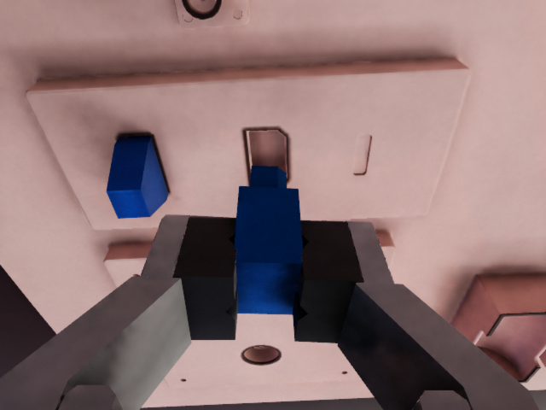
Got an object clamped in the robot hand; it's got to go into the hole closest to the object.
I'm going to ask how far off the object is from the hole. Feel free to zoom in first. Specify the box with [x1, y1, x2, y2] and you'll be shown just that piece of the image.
[100, 20, 440, 360]
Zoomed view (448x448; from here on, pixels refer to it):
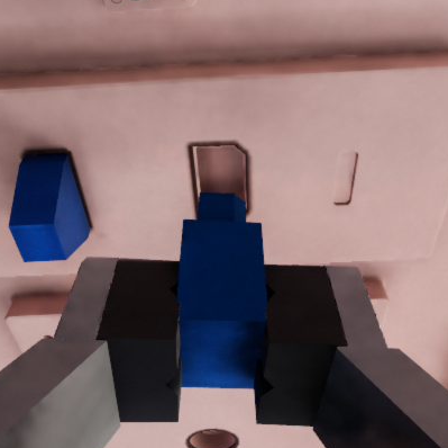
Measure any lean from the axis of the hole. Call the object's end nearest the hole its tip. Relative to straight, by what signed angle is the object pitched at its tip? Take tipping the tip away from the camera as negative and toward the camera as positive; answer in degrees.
+10°
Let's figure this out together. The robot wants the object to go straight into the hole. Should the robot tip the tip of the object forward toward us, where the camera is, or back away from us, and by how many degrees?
Back away from us, 10 degrees.
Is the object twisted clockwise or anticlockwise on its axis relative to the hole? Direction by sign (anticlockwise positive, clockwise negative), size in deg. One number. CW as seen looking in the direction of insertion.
-5
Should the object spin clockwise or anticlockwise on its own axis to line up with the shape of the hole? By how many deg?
Anticlockwise, 5°
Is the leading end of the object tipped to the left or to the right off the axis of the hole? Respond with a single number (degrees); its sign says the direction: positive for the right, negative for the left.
2
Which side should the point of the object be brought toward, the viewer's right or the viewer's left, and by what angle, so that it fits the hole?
The viewer's left, 2°
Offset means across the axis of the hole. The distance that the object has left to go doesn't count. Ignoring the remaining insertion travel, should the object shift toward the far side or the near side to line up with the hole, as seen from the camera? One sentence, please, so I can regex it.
It should shift toward the far side.
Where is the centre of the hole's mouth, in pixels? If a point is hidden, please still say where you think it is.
(221, 185)
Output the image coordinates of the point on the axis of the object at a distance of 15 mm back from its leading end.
(220, 296)
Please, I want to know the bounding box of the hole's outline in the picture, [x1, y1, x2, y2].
[193, 146, 246, 220]
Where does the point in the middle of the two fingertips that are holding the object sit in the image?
(220, 287)
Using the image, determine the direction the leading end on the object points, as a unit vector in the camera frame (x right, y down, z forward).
[0.01, -0.77, 0.64]
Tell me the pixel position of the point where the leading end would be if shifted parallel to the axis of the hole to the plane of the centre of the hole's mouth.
(219, 159)
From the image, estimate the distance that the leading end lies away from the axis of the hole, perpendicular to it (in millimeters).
6.7 mm
